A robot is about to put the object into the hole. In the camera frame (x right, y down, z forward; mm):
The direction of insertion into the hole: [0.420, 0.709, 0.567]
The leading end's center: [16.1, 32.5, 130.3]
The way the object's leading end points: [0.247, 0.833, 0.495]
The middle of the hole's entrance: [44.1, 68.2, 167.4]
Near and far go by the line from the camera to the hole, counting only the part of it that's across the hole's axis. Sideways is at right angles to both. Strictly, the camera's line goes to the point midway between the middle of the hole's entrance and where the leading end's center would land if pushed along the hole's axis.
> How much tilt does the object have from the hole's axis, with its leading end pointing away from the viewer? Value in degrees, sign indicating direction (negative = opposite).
-4
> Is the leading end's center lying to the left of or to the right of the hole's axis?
left
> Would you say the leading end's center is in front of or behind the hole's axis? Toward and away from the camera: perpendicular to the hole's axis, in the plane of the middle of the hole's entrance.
in front
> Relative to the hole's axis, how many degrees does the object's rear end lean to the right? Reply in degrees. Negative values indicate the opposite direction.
12
